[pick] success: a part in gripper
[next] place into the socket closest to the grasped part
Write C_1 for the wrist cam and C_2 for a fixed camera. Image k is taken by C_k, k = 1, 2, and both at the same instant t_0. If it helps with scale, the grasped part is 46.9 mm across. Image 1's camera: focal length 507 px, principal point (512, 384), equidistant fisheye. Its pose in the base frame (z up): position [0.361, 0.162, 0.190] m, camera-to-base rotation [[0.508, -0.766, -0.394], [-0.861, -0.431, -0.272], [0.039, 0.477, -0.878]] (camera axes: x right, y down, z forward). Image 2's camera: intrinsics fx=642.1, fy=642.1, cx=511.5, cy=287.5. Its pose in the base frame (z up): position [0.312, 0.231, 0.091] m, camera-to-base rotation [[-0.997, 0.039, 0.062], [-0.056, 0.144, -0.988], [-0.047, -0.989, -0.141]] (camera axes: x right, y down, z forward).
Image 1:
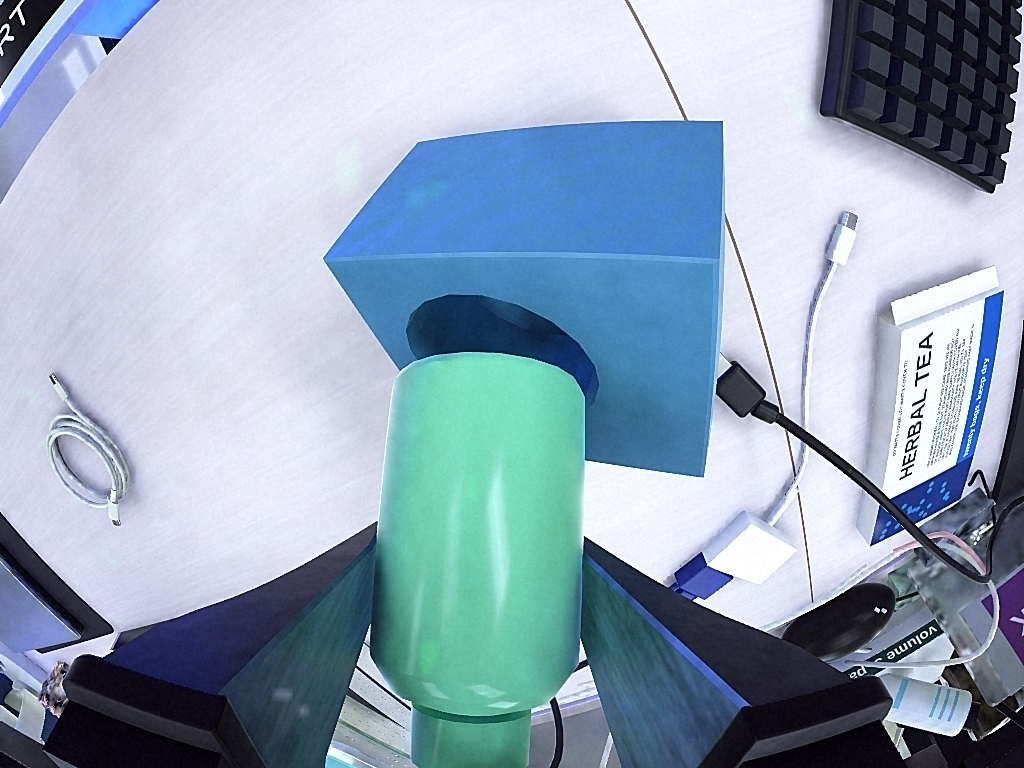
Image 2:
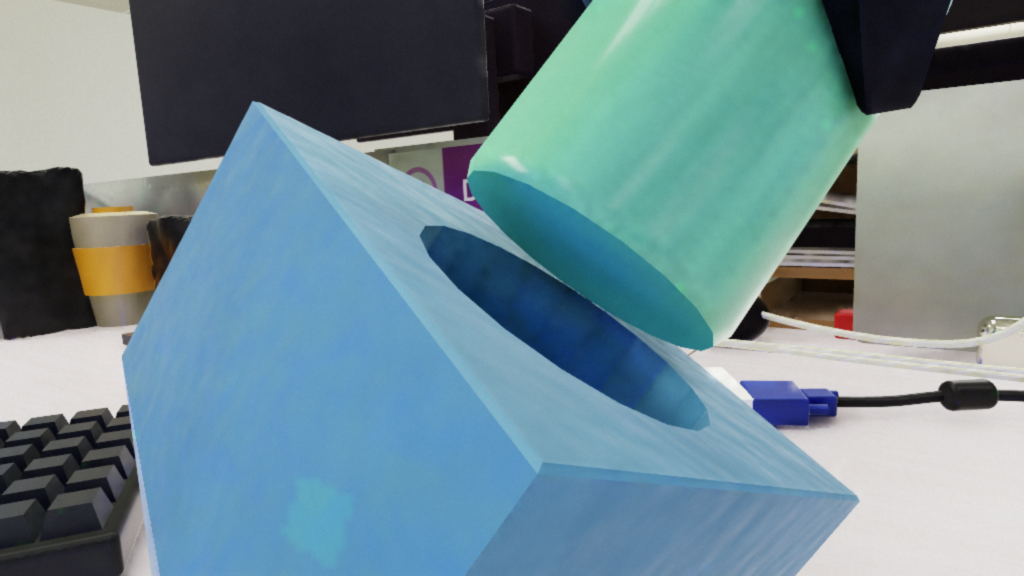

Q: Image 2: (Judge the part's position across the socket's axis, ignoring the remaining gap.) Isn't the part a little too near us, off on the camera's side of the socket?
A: Yes
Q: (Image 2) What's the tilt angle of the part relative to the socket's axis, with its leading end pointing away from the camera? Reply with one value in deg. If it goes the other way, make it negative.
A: -20
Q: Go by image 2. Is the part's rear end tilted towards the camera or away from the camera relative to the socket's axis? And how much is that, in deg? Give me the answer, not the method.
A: 20 degrees away
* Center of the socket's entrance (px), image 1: (499, 366)
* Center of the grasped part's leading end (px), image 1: (488, 388)
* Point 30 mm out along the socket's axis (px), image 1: (457, 467)
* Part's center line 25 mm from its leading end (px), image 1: (482, 488)
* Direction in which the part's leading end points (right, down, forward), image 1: [0.04, -0.94, 0.34]
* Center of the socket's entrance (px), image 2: (566, 317)
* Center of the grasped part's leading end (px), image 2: (584, 265)
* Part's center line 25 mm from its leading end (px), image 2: (673, 140)
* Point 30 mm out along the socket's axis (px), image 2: (678, 154)
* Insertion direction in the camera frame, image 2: [-0.54, 0.82, 0.21]
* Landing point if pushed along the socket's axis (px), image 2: (553, 310)
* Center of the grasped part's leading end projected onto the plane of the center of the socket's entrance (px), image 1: (500, 361)
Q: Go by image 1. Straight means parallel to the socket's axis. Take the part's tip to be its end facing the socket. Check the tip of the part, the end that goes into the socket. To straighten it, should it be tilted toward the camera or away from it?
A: Away from it
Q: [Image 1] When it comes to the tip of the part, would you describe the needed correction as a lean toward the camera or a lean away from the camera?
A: Away
